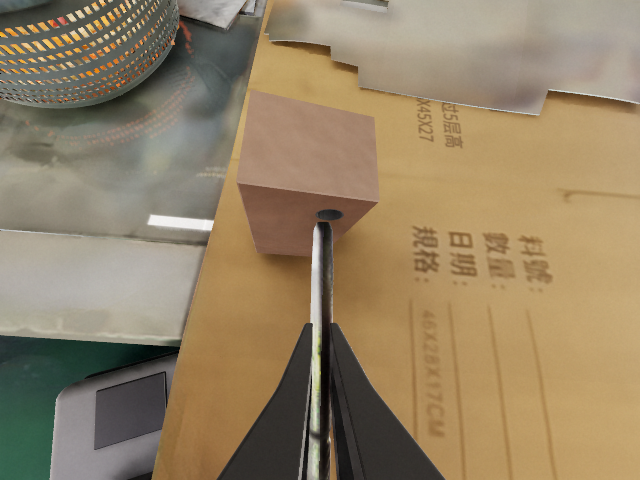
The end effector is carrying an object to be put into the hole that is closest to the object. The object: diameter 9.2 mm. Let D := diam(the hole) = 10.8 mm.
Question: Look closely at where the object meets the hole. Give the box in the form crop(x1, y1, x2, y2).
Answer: crop(270, 180, 390, 300)
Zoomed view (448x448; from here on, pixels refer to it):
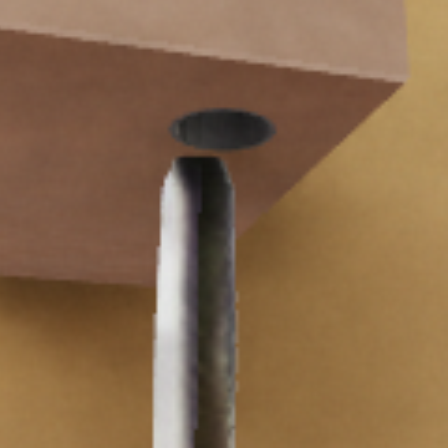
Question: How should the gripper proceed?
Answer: Swing the object's tail end 11.0 degrees toward the camera, pivoting on its leading end. Shift the object 2.6 mm right and 4.3 mm toward the camera. Then push it straight in.
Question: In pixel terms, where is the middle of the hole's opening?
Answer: (222, 131)
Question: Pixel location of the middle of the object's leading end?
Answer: (199, 156)
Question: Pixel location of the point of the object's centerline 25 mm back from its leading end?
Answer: (195, 371)
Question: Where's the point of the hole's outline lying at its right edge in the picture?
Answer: (271, 131)
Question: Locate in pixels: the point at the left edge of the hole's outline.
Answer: (173, 130)
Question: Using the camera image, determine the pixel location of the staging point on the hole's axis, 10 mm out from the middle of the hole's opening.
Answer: (221, 215)
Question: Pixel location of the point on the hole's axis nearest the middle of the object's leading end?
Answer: (222, 142)
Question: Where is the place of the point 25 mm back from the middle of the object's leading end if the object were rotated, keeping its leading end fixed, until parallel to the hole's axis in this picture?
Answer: (194, 370)
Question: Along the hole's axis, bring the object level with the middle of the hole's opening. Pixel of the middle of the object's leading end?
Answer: (199, 145)
